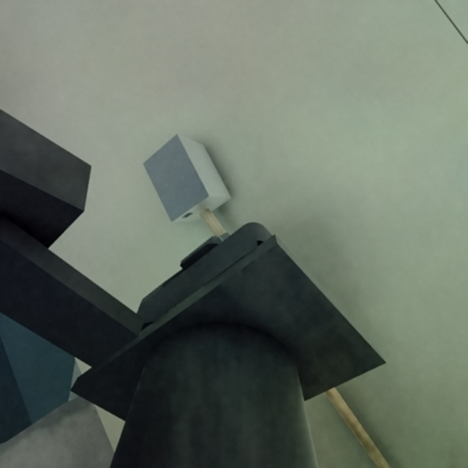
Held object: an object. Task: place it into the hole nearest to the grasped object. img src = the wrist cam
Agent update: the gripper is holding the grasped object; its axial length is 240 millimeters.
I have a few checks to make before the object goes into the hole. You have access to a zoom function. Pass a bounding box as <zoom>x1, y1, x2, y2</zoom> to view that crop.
<zoom>150, 180, 250, 280</zoom>
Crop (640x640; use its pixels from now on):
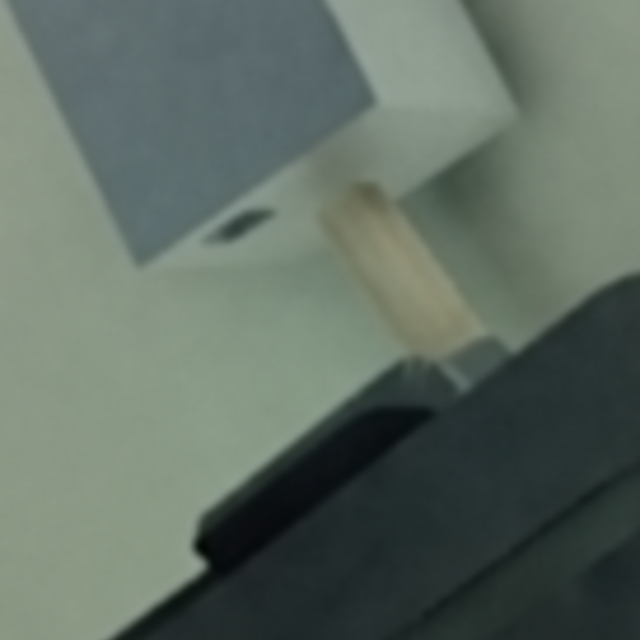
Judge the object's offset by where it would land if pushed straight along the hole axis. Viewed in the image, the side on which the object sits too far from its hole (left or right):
Right
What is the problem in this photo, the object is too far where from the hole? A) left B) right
B
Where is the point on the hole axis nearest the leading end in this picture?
x=247, y=245
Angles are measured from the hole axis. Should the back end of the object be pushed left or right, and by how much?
Left, 8°
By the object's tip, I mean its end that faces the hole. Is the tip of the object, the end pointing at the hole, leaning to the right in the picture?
No
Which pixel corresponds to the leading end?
x=343, y=199
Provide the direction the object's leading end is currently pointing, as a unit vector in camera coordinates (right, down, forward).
[-0.57, -0.81, 0.15]
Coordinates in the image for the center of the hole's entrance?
x=238, y=226
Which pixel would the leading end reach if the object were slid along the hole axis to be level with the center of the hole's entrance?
x=334, y=181
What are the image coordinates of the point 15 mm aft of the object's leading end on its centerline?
x=419, y=306
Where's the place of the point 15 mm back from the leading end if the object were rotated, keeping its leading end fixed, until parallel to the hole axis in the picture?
x=403, y=316
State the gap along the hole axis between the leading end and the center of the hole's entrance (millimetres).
2.4
